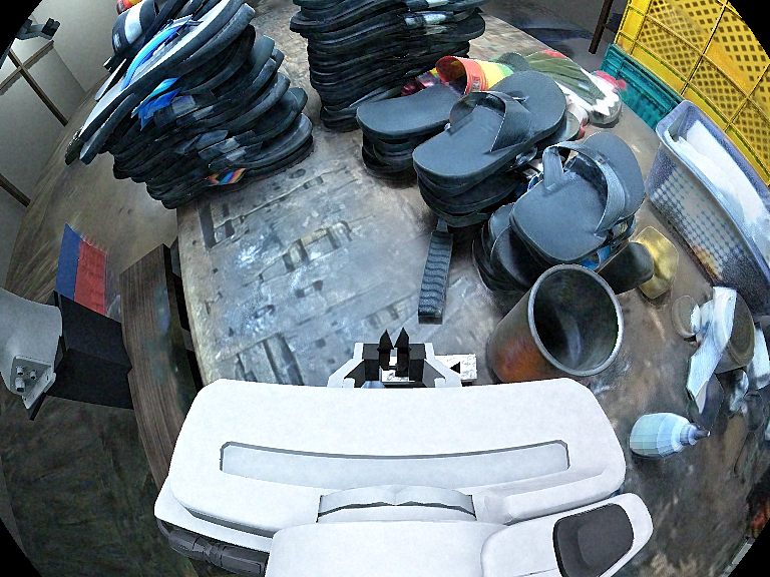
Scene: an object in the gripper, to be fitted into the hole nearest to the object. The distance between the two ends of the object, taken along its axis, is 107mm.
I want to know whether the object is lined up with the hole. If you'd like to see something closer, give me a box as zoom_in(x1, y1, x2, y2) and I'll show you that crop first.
zoom_in(330, 320, 440, 430)
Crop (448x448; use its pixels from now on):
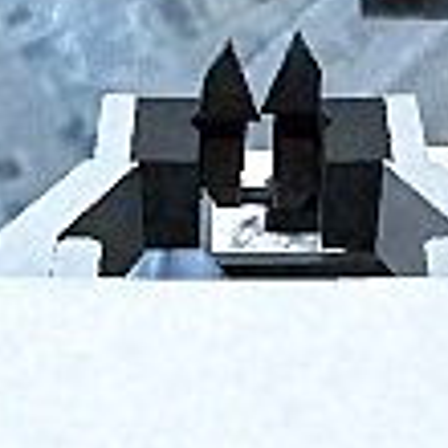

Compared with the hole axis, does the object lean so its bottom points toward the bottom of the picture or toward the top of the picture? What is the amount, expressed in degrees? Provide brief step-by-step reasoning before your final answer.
Bottom at [256, 199]
50 mm back along its center line: [258, 143]
If it were straight, that would be at [240, 161]
The difference has a component of 18.2 px toward the top of the picture
At about 5.97 px/mm, that's 18.2 / 5.97 = 3.0 mm
Its top leans asin(3.0 / 50) = 3° that way, so its bottom points toward the bottom of the picture
Answer: Down, 3°

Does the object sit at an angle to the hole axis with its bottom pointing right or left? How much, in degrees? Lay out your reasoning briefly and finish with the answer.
Bottom at [256, 199]
50 mm back along its center line: [258, 143]
If it were straight, that would be at [240, 161]
The difference has a component of 18.0 px right
At about 6.09 px/mm, that's 18.0 / 6.09 = 3.0 mm
Its top leans asin(3.0 / 50) = 3° that way, so its bottom points left
Answer: Left, 3°

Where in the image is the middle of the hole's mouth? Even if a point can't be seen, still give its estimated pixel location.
[323, 203]

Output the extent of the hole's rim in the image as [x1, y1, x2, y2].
[268, 173, 378, 233]

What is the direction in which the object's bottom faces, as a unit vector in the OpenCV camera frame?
[0.02, 0.43, 0.90]

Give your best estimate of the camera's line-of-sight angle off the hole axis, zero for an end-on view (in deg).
7°

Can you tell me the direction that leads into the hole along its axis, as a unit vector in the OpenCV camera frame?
[0.08, 0.37, 0.92]

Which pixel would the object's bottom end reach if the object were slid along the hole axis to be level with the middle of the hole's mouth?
[258, 203]
